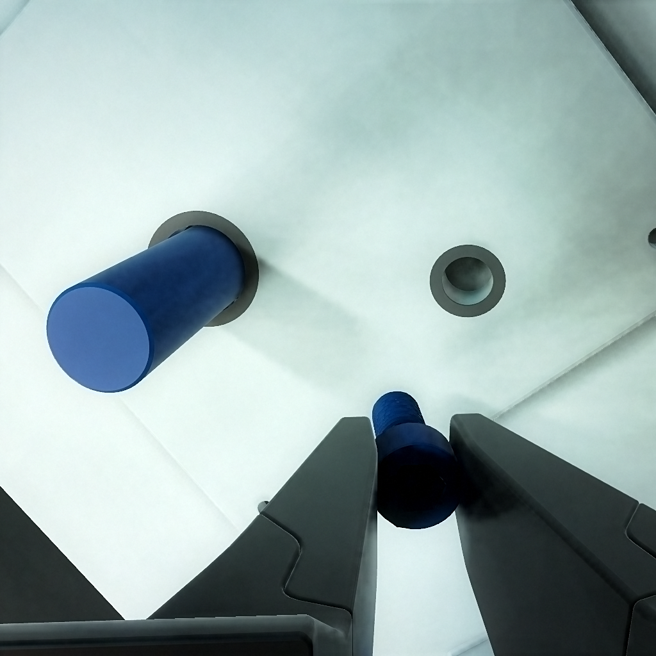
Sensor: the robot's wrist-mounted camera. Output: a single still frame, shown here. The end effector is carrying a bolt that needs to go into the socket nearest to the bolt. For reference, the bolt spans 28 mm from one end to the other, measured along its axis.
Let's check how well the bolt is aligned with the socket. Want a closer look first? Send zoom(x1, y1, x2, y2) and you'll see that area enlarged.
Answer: zoom(280, 160, 640, 520)
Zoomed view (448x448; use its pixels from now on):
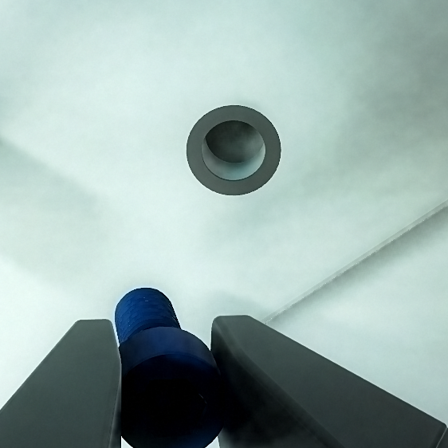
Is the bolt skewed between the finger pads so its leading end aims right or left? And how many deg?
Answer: 0°
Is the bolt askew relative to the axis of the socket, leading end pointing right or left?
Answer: Left
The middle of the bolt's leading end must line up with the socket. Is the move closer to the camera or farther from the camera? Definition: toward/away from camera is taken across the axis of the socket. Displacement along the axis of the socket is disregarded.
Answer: Closer
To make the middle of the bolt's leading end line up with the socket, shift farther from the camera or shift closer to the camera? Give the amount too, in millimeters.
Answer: 21.5 mm closer
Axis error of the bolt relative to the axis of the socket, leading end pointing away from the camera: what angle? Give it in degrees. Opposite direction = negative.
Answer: 6
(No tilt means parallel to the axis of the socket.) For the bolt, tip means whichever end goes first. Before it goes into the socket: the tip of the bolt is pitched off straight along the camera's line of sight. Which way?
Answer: Away from the lens
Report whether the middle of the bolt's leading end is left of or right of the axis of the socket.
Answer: Left
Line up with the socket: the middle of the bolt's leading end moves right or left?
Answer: Right
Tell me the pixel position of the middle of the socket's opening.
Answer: (233, 151)
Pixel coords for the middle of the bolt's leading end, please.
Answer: (143, 313)
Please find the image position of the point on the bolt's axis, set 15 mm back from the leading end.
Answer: (156, 358)
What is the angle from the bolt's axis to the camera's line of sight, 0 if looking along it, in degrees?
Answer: 22
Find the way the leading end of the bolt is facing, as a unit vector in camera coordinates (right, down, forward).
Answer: [-0.02, -0.25, 0.97]
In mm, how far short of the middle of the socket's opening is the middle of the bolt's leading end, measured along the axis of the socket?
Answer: Unclear from nearly end-on: about 2 to 16 mm. A look from the side would settle it.
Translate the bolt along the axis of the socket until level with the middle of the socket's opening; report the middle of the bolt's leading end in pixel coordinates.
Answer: (153, 277)
